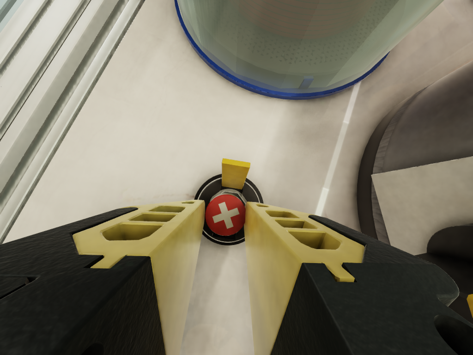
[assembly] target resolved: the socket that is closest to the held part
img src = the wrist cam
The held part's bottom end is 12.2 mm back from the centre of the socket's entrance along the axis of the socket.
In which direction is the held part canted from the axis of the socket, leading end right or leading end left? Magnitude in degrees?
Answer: Left, 2°
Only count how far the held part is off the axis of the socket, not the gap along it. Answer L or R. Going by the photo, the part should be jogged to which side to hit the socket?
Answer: R
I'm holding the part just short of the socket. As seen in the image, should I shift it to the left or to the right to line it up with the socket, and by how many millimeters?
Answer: To the right, 1.2 mm
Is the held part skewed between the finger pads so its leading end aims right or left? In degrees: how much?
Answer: 0°
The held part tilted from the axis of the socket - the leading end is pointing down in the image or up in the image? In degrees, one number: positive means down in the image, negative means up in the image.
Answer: -8
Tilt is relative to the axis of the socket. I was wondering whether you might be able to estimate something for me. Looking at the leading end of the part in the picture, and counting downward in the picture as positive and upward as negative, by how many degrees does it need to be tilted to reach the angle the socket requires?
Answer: +8°
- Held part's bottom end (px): (225, 212)
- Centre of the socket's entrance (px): (228, 211)
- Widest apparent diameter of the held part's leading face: 38 px
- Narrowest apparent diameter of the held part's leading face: 37 px
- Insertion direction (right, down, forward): [-0.04, 0.14, 0.99]
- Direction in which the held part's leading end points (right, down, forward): [-0.07, 0.00, 1.00]
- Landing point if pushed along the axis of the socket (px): (226, 210)
